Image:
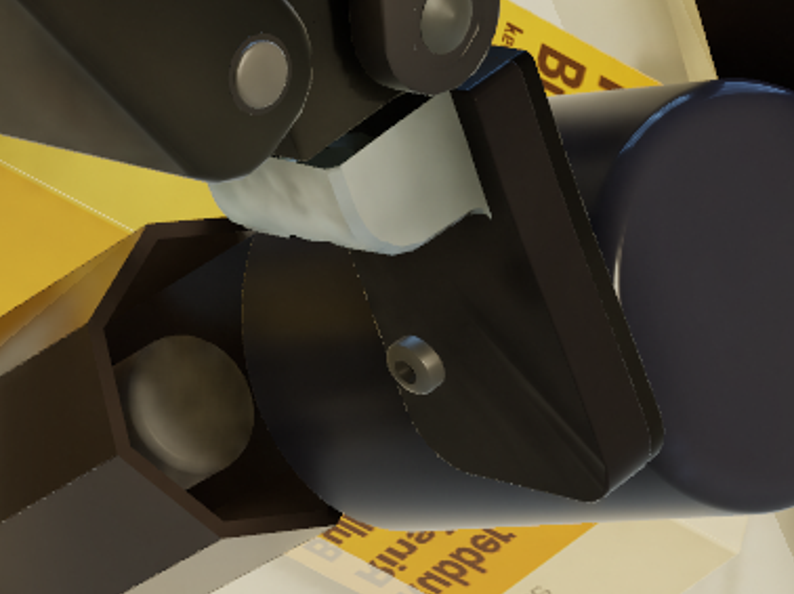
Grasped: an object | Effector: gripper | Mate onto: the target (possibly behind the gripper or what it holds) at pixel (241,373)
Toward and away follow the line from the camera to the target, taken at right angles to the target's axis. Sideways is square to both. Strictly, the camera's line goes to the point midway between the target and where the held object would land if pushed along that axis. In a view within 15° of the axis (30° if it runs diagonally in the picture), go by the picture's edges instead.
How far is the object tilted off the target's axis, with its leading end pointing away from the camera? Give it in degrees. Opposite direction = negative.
-1

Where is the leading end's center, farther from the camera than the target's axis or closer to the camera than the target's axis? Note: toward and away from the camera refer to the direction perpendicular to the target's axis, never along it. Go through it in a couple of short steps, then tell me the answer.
Leading end at [404, 321], target at [241, 373]
Gap along the axis ≈ 5.1 mm
Pushed straight on, it lands at [373, 339]
Its miss has a component of 131.0 px farther from the camera
Scale that way ≈ 9.9 px/mm
Offset = 131.0 / 9.9 = 13.2 mm
Answer: farther

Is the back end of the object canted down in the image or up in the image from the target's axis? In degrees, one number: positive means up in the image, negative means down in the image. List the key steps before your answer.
Leading end at [404, 321]
30 mm back along its center line: [647, 303]
If it were straight, that would be at [600, 209]
The difference has a component of 104.6 px down in the image
At about 12.68 px/mm, that's 104.6 / 12.68 = 8.2 mm
Its back end leans asin(8.2 / 30) = 16° that way, so its leading end points up in the image
Answer: -16

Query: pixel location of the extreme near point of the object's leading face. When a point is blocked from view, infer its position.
[256, 407]

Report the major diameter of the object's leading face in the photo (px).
420

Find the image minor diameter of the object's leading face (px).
321

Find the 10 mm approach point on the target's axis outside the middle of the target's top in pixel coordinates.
[303, 337]

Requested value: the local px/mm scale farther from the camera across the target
10.0
